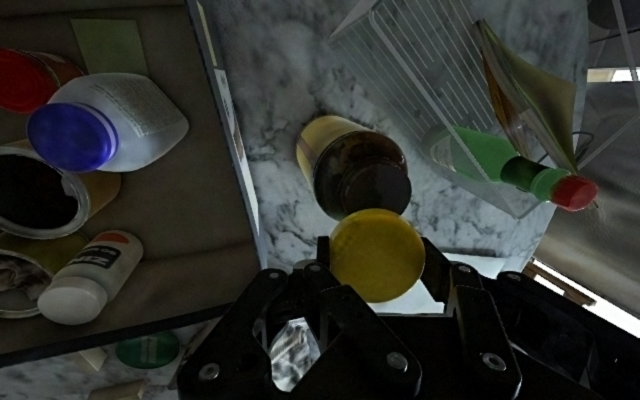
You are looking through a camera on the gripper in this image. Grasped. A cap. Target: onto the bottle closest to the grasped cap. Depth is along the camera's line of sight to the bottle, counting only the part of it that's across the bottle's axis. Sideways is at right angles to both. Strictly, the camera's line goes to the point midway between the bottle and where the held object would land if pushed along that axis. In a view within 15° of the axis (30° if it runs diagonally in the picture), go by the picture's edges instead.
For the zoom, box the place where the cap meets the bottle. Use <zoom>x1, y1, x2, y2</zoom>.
<zoom>230, 130, 410, 310</zoom>
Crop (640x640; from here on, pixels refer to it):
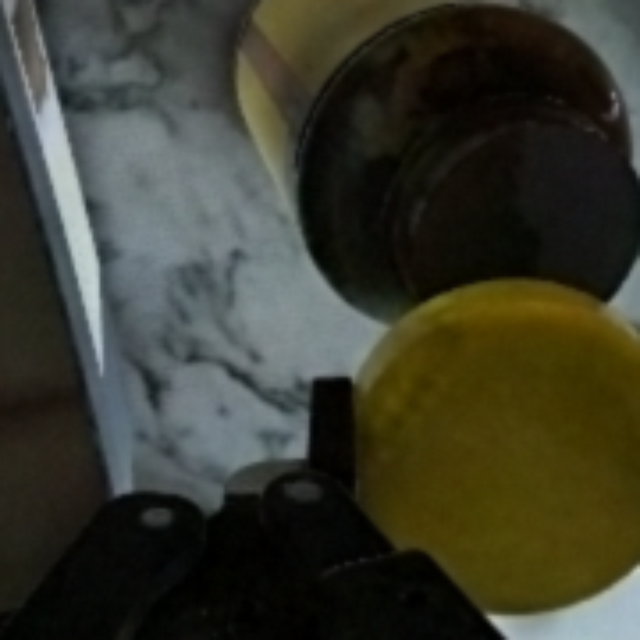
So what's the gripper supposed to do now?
Tilt the cap's tail end 5° right and 15° away from the camera, pivoting on its leading end. Shift the cap 26 mm right and 6 mm toward the camera. Then slide it straight on.
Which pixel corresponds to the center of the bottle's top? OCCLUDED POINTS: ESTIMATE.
x=532, y=245
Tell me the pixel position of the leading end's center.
x=504, y=430
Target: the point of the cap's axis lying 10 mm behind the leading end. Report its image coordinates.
x=514, y=459
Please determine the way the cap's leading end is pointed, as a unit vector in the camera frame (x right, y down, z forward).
[0.03, -0.28, 0.96]
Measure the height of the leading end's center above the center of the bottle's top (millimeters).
31
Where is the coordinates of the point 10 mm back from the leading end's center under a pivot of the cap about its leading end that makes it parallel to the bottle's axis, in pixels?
x=527, y=465
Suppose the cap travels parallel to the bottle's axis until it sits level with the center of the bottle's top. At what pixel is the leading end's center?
x=446, y=343
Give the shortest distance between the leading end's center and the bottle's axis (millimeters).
27
